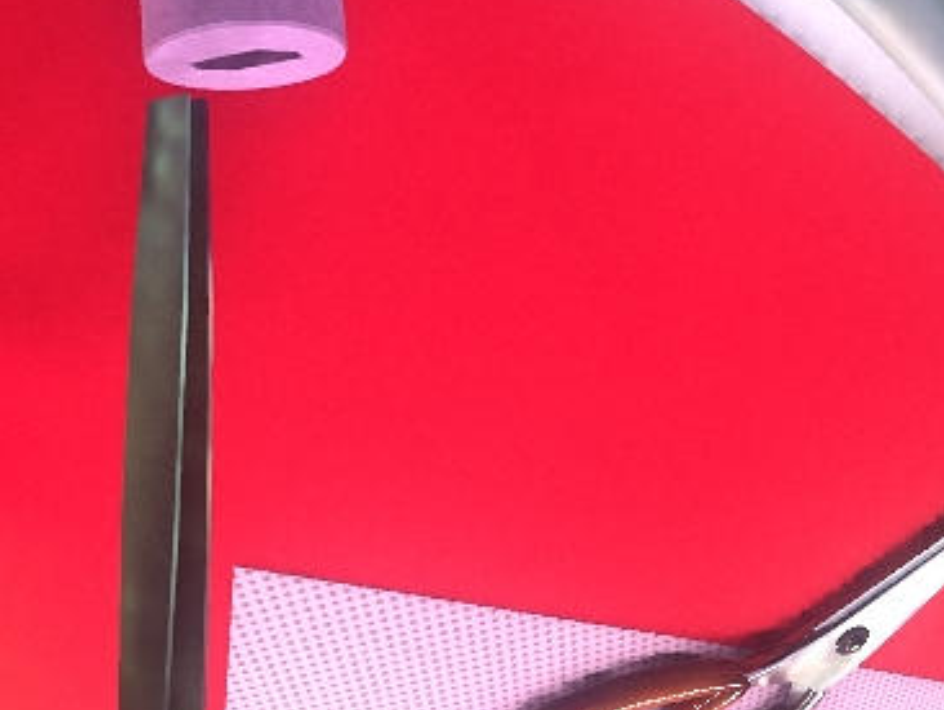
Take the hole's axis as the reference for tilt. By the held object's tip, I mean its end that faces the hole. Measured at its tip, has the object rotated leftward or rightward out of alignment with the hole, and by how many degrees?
Rightward, 4°
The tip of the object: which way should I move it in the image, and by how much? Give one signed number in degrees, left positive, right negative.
4°
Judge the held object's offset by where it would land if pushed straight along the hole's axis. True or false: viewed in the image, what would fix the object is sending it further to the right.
True
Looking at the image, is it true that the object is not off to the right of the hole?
Yes
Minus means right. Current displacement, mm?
8 mm
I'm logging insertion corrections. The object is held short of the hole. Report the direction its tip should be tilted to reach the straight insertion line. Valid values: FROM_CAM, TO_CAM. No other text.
TO_CAM
